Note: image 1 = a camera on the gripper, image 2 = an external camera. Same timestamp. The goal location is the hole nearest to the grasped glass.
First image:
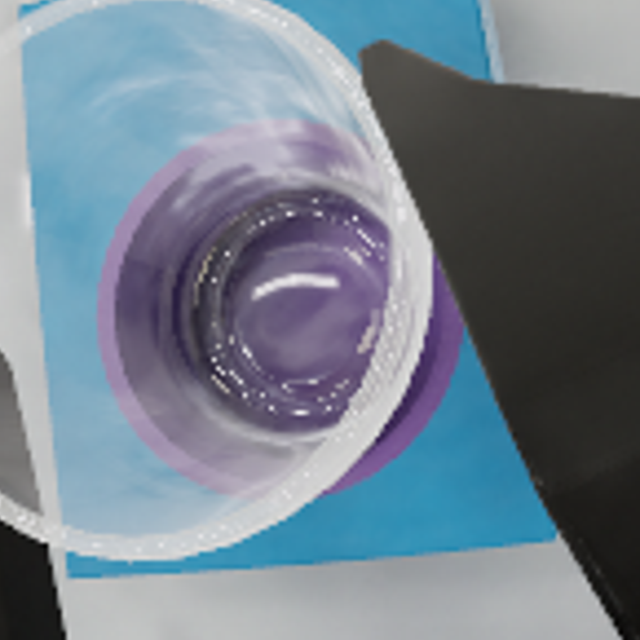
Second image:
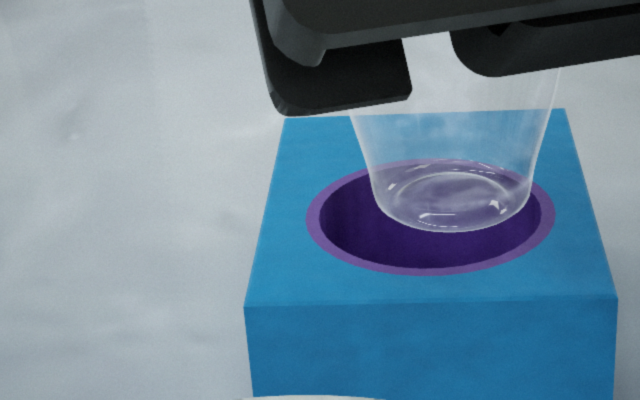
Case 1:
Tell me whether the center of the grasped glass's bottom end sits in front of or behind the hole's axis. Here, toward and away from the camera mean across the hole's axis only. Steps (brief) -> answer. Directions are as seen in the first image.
The first image: leading end at (300, 311), hole at (271, 308)
The second image: leading end at (451, 202), hole at (429, 212)
Let g be the gap along the axis, d the offset away from the first image's camera, and s the offset downward in the first image
s ≈ -0.6 mm
In the first image it looks -4.0 mm out along the axis: 0.3 g + 0.95 d + 0.01 s = -4.0
In the second image it looks 2.0 mm out along the axis: 0.88 g + 0.18 d - 0.44 s = 2.0
Solving: g = 3.0 mm, d = -5.2 mm
Answer: in front
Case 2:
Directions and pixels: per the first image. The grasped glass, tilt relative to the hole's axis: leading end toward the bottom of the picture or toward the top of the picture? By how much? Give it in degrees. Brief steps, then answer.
Leading end at (300, 311)
50 mm back along its center line: (154, 267)
If it were straight, that would be at (157, 274)
The difference has a component of 6.0 px toward the top of the picture
At about 10.6 px/mm, that's 6.0 / 10.6 = 0.6 mm
Its back end leans asin(0.6 / 50) = 1° that way, so its leading end points toward the bottom of the picture
Answer: down, 1°
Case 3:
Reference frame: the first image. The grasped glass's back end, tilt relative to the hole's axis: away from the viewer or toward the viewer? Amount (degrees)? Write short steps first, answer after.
Leading end at (300, 311)
50 mm back along its center line: (154, 267)
If it were straight, that would be at (157, 274)
The difference has a component of 4.2 px away from the viewer
At about 9.67 px/mm, that's 4.2 / 9.67 = 0.4 mm
Its back end leans asin(0.4 / 50) = 0° that way
Answer: 0°
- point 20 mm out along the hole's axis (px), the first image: (223, 296)
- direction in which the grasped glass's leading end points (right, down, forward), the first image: [0.33, 0.08, 0.94]
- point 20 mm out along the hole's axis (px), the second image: (426, 129)
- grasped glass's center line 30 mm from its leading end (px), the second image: (448, 73)
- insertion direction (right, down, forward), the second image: [0.07, 0.89, 0.46]
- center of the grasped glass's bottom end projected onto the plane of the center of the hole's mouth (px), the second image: (452, 214)
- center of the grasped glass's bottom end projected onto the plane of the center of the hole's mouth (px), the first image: (306, 313)
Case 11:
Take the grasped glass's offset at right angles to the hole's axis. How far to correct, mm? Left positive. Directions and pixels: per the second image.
5.0 mm
